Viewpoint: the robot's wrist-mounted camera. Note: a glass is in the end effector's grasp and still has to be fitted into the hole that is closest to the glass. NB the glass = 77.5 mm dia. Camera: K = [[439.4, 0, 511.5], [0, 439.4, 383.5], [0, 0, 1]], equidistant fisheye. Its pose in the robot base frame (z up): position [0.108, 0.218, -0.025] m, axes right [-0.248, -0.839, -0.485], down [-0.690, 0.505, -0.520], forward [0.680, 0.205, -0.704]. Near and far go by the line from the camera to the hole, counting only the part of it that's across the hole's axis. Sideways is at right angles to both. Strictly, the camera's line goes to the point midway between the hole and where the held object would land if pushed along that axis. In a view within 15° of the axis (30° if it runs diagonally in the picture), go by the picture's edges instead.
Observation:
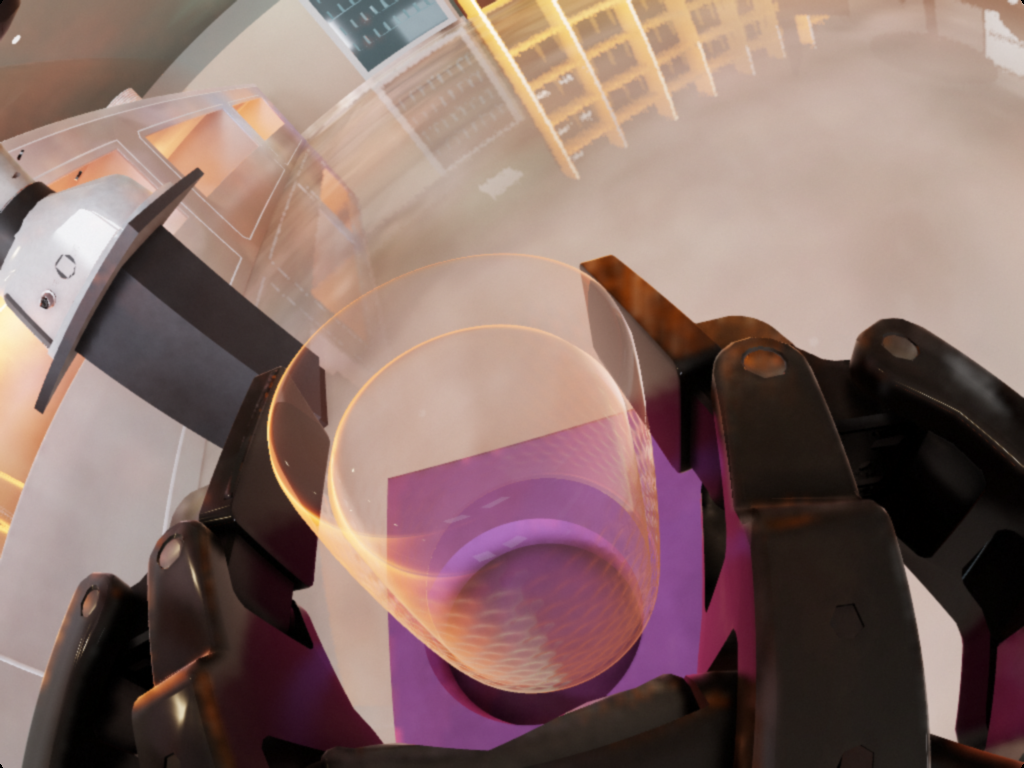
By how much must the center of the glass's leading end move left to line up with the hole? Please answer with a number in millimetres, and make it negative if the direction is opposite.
9
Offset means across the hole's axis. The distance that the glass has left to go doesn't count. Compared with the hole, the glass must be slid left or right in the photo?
Left
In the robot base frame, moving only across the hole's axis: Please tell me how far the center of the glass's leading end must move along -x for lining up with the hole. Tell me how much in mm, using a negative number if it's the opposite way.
6
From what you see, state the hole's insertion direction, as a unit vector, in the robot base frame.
[-0.09, 0.30, -0.95]
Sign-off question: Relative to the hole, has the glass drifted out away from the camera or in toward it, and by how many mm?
Out away from the camera, 4 mm
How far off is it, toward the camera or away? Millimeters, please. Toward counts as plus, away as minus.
-4 mm
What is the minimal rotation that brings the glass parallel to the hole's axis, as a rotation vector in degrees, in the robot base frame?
[-1, 1, 0]
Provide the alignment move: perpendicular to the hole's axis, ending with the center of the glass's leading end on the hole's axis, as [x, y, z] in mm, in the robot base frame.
[-5.9, 7.5, 3.0]
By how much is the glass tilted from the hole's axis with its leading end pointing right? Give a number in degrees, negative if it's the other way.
-1
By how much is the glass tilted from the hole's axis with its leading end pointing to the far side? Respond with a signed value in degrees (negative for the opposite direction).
1
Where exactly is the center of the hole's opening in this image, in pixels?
(528, 615)
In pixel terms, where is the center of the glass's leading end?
(535, 573)
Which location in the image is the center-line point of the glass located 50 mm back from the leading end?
(496, 495)
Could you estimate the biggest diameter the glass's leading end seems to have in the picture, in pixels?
241 px
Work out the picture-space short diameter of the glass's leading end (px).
216 px
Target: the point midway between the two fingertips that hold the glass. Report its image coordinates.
(440, 341)
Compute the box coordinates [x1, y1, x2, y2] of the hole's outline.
[422, 518, 643, 724]
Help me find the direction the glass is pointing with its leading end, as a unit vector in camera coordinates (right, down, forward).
[0.21, 0.70, 0.68]
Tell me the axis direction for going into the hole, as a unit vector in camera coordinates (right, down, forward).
[0.23, 0.71, 0.67]
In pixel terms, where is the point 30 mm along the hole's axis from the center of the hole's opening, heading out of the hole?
(507, 587)
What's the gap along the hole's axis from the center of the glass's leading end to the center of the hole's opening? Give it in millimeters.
20 mm
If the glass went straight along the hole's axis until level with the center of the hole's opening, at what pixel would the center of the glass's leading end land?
(545, 593)
